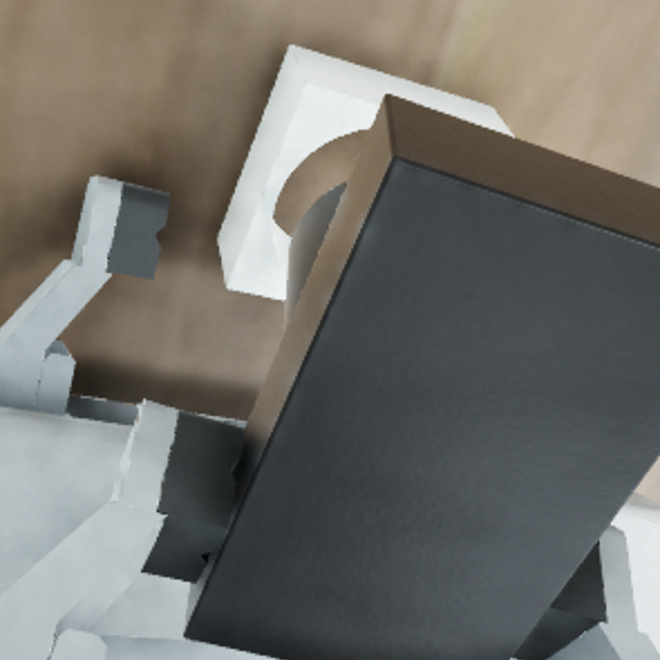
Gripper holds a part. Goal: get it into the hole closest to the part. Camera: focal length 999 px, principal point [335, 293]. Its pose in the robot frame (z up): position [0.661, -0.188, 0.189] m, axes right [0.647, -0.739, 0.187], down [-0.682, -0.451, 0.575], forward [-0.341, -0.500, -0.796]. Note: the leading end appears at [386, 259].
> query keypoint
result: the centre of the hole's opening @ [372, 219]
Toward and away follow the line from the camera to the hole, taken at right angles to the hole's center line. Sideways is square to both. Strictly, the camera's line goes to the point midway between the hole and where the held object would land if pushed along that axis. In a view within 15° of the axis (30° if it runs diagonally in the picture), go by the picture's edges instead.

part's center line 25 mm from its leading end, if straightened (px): [421, 344]
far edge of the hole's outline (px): [402, 292]

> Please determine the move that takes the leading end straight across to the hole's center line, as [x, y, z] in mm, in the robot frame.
[-2.2, -5.1, 0.0]

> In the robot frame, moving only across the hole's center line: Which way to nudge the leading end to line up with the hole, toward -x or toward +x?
-x

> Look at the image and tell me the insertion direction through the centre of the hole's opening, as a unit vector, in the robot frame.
[0.00, 0.00, -1.00]
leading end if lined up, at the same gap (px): [398, 280]
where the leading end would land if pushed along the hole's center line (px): [361, 199]
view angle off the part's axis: 32°

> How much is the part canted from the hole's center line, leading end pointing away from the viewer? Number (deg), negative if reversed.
6

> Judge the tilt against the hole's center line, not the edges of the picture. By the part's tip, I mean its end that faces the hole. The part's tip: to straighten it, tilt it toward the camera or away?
Toward, by 6°.
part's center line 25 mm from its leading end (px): [394, 340]

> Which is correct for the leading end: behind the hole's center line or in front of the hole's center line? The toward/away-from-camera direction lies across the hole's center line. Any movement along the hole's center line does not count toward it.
in front
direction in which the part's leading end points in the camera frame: [-0.01, -0.55, 0.83]
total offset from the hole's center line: 6 mm
